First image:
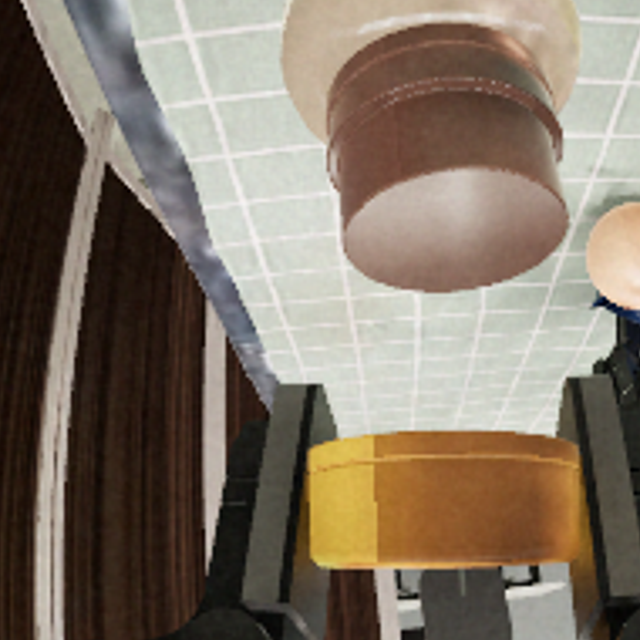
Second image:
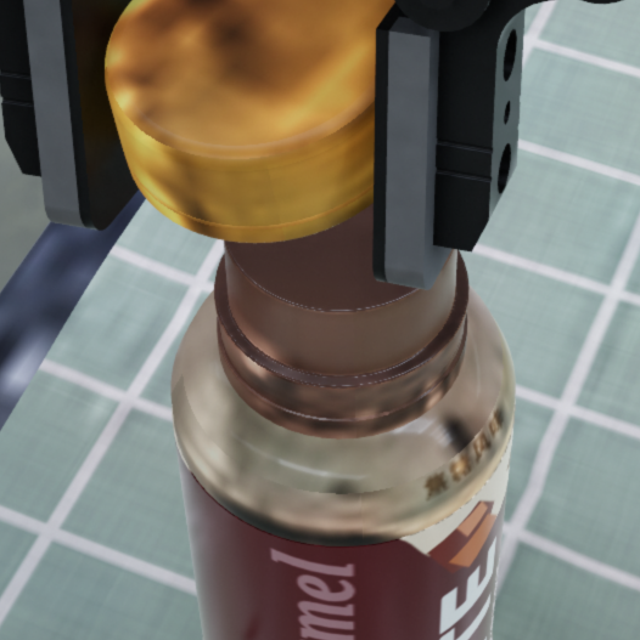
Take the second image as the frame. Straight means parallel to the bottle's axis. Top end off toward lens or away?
toward
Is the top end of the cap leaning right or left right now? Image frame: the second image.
Left
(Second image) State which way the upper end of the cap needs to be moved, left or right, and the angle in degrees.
Right, 7 degrees
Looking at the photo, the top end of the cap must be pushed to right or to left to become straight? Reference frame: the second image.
right
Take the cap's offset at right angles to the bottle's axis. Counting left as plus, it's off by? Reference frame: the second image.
9 mm
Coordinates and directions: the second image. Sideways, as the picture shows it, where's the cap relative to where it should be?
Too far left
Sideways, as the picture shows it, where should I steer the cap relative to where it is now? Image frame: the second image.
Further right
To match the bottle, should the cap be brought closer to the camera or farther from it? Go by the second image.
Farther
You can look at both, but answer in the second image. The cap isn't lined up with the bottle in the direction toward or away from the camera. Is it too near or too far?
Too near
